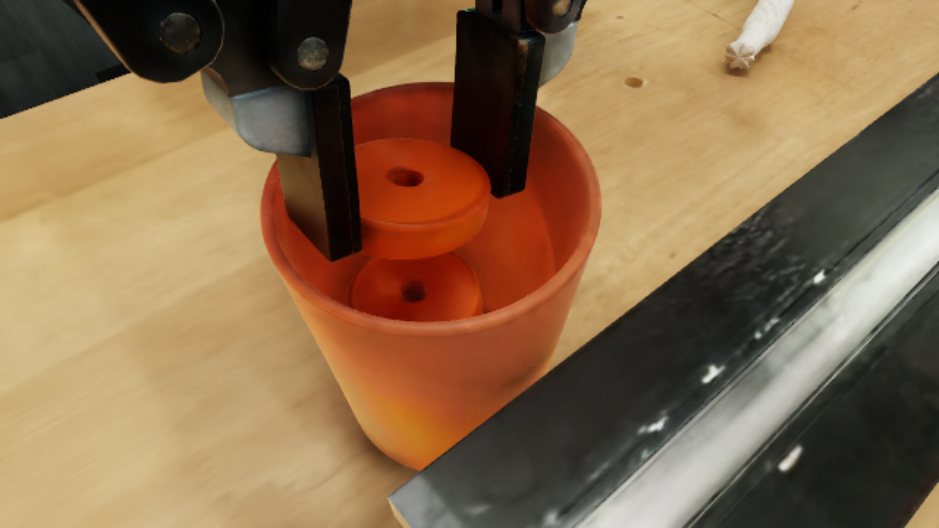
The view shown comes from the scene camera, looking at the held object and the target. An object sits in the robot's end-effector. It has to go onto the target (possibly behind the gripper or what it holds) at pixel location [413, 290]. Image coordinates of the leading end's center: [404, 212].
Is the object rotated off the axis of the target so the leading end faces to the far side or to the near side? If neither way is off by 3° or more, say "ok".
Near side

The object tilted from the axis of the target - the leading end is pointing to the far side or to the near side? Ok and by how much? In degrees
Near side, 12°

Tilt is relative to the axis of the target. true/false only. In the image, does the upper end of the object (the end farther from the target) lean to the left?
false

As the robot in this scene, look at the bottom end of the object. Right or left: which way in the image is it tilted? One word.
left

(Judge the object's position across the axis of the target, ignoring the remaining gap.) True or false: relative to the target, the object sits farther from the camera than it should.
False

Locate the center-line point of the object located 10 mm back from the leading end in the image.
[404, 175]

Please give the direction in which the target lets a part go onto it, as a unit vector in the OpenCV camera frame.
[-0.01, 0.63, 0.78]

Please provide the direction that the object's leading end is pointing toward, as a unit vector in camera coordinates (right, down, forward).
[-0.06, 0.78, 0.63]

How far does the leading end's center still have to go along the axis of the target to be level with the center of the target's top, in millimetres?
37.0 mm

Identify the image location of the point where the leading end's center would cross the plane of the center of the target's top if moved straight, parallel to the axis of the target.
[413, 305]
